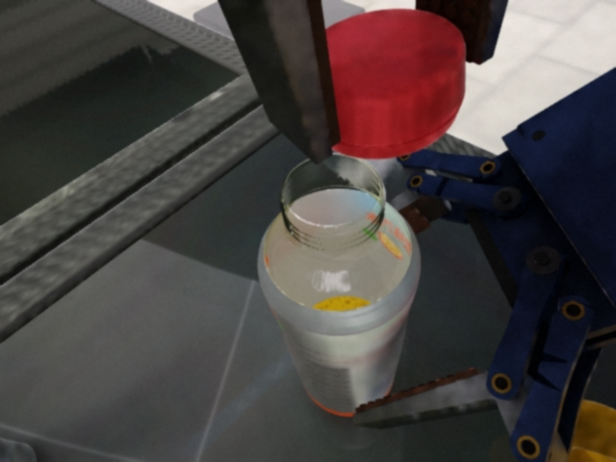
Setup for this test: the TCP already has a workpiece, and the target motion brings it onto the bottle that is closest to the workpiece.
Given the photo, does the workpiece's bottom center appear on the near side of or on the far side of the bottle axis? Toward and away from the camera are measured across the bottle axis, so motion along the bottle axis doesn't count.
Far side
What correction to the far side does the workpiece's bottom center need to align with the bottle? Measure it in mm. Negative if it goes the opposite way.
-9.2
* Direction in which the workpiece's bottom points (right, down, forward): [0.19, 0.59, 0.79]
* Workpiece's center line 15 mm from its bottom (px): (379, 58)
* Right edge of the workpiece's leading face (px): (456, 103)
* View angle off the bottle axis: 43°
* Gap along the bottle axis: 18.5 mm
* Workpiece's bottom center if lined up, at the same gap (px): (326, 138)
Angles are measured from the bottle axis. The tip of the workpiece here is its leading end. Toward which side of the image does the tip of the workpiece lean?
Right
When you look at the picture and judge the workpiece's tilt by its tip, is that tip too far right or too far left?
The tip is too far right.
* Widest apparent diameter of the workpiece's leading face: 147 px
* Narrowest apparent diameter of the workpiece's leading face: 91 px
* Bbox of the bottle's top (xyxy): [280, 152, 382, 228]
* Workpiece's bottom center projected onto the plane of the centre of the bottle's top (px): (378, 163)
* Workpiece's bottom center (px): (381, 112)
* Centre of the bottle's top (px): (331, 187)
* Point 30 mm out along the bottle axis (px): (323, 98)
